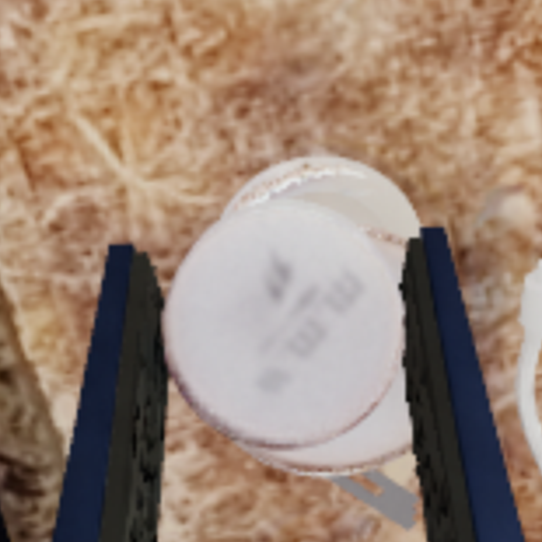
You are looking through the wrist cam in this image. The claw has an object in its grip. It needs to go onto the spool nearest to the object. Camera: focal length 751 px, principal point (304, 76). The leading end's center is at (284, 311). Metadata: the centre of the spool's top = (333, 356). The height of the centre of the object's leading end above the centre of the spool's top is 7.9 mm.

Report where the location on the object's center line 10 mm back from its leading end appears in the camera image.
(283, 331)
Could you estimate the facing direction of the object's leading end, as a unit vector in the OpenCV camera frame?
[-0.01, -0.02, 1.00]
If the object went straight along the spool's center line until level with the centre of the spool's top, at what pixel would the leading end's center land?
(283, 289)
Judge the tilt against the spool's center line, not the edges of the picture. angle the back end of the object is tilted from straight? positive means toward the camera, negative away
+10.3°
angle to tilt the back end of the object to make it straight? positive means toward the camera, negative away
-10.3°
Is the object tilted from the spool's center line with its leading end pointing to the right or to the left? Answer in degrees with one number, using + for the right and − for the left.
0.9
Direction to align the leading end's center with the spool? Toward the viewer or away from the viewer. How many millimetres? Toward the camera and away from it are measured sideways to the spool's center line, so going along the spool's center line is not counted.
Away, 14.6 mm
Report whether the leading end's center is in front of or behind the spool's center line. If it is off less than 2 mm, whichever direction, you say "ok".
In front
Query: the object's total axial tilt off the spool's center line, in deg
10.4 degrees
